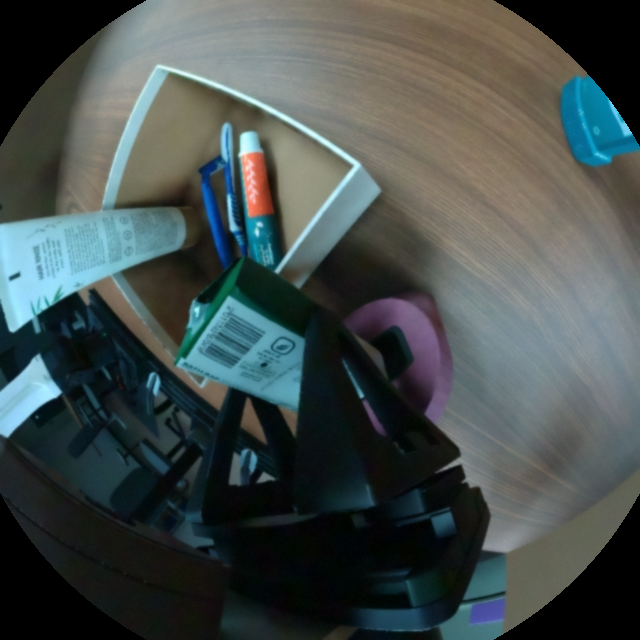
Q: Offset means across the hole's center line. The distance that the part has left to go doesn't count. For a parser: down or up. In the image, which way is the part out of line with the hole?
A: down
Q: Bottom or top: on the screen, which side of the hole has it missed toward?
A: bottom
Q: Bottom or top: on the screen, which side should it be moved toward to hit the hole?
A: top
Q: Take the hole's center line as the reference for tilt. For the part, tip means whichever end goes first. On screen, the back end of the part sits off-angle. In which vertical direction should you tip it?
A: Down
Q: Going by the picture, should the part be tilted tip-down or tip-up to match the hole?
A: tip-up
